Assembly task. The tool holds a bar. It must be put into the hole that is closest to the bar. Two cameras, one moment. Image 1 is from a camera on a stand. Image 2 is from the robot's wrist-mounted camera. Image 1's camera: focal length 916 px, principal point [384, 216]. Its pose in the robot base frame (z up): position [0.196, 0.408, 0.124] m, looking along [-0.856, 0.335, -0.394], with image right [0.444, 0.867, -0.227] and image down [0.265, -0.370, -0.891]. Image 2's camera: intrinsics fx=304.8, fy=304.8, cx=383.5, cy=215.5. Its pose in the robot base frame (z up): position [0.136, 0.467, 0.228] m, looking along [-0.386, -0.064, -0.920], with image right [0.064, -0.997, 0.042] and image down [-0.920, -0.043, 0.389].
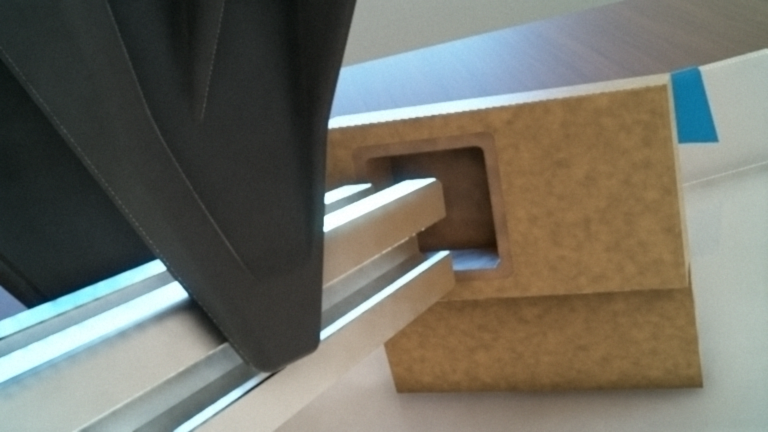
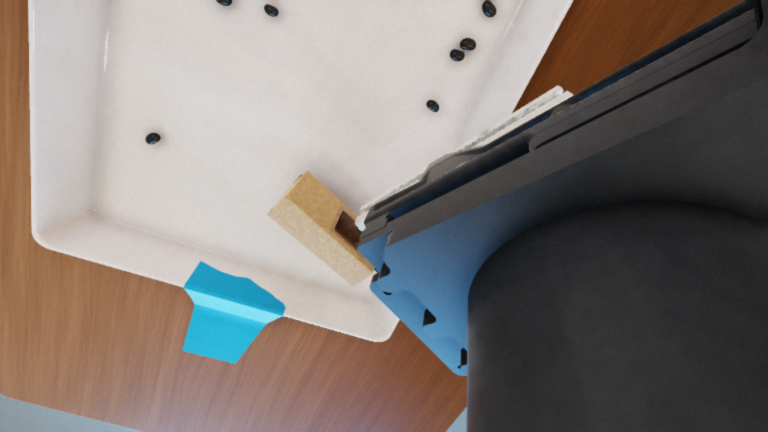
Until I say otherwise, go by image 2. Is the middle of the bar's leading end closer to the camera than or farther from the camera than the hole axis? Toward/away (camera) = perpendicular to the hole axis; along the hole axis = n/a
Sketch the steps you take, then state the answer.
Image 2: leading end at [368, 225], hole at [352, 231]
Image 1: leading end at [397, 237], hole at [431, 212]
Let g be the gap along the axis, d the offset away from image 2's camera, and s the offset downward in image 2
s ≈ 3.1 mm
In image 2 it looks 10.1 mm out along the axis: 0.85 g + 0.52 d - 0.01 s = 10.1
In image 1 it looks -0.8 mm across the axis (down is positive): 0.58 d - 0.81 s = -0.8
Solving: g = 10.1 mm, d = 3.0 mm
Answer: farther
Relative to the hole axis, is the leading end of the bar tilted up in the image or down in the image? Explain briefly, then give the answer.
Leading end at [368, 225]
10 mm back along its center line: [380, 218]
If it were straight, that would be at [379, 217]
The difference has a component of 1.7 px down in the image
At about 1.64 px/mm, that's 1.7 / 1.64 = 1.0 mm
Its rear end leans asin(1.0 / 10) = 6° that way, so its leading end points up in the image
Answer: up
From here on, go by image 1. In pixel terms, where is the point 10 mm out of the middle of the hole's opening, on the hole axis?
[416, 226]
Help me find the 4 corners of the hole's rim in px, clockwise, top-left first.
[364, 158], [482, 144], [500, 267], [384, 274]
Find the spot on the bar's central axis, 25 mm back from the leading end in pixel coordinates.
[333, 273]
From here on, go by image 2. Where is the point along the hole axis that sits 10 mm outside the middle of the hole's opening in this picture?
[363, 223]
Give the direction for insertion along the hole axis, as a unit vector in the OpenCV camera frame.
[-0.73, 0.54, 0.42]
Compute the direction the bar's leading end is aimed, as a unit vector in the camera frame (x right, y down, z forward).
[-0.78, 0.45, 0.44]
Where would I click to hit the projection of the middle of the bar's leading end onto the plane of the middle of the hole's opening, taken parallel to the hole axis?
[357, 234]
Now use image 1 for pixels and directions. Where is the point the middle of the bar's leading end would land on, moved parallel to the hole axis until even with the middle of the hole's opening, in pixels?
[413, 222]
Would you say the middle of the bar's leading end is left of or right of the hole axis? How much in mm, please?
3.6 mm left
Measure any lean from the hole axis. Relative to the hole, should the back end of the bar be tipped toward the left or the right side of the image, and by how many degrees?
Toward the right side, 6 degrees
